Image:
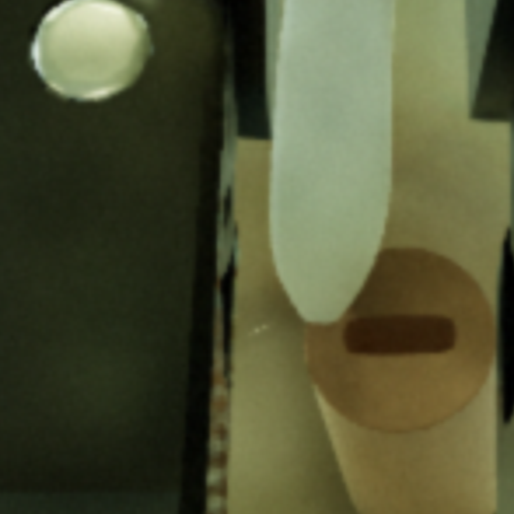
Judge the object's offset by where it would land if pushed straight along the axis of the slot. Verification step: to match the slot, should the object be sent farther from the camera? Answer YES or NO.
NO
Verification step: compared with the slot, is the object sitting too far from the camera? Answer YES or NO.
YES
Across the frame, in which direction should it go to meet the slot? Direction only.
right
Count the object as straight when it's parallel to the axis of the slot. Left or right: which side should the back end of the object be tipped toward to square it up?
Left
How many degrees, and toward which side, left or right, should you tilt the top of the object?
8 degrees, left
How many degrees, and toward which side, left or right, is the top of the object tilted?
8 degrees, right
